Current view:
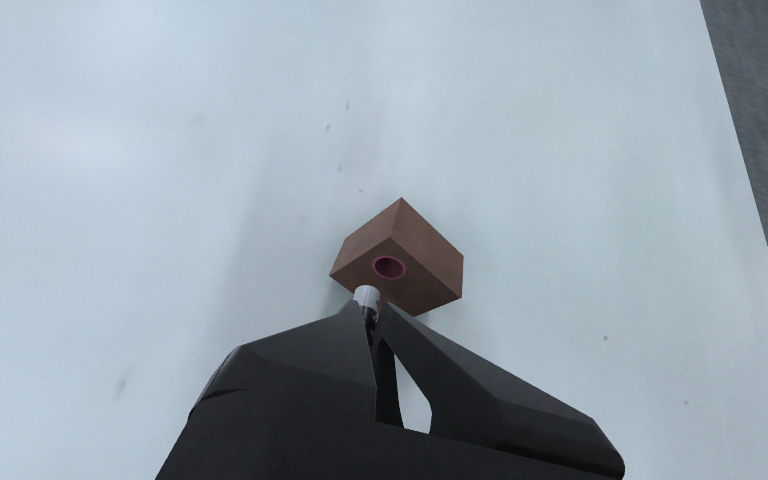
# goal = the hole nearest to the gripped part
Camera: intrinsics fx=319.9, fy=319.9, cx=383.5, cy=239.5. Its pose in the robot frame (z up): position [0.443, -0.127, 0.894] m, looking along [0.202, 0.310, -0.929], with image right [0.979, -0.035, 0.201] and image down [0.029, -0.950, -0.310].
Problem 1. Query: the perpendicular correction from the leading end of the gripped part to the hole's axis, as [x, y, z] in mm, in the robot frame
[5.3, -0.7, 2.8]

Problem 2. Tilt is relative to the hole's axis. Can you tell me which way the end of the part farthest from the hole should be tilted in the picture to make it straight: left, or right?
Left

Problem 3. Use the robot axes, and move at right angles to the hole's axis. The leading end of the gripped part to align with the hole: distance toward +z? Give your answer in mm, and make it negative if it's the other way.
2.8

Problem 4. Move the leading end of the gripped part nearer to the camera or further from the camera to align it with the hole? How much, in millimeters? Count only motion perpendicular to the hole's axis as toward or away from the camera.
nearer, 2.4 mm

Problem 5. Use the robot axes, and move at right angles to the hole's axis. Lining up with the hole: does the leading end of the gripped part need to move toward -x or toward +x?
+x

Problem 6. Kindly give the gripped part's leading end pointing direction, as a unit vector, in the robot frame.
[0.24, 0.87, -0.43]

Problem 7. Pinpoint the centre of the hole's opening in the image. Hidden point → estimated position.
(388, 267)

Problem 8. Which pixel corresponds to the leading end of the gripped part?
(368, 291)

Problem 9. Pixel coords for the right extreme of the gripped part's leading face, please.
(380, 293)

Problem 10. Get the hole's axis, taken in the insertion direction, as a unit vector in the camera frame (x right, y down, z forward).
[0.21, -0.66, 0.72]

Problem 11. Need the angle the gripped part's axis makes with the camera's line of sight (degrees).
53°

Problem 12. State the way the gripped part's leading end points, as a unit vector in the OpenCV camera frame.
[0.11, -0.69, 0.72]

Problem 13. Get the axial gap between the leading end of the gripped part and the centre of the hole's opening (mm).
13.1 mm

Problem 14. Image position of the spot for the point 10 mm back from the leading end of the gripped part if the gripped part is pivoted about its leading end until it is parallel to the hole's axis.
(361, 311)

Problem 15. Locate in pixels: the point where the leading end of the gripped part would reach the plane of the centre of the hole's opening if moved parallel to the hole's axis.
(375, 267)

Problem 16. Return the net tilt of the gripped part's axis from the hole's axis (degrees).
6°

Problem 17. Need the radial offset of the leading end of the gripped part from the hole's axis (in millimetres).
6.1 mm
